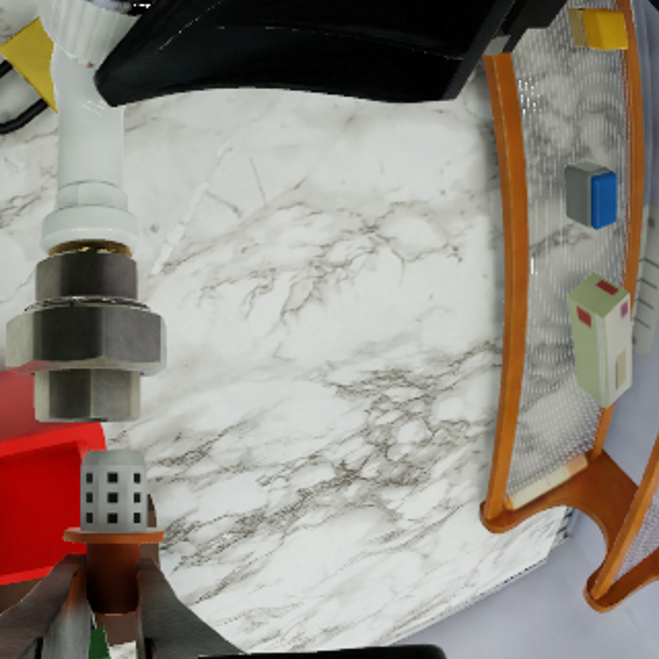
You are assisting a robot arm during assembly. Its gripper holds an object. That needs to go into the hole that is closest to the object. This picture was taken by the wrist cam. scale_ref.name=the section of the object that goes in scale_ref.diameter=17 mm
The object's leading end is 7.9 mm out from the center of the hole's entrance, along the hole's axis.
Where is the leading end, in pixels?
[114, 451]

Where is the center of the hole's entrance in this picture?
[88, 421]

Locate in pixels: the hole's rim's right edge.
[124, 421]

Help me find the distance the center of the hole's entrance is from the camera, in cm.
14.3 cm

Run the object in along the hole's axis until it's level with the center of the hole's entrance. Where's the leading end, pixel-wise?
[114, 421]

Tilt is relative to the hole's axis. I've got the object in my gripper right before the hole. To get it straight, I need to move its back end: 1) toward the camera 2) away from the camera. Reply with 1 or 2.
2

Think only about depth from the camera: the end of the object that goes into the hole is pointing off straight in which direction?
Away from the camera

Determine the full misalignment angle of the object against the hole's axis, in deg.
7°
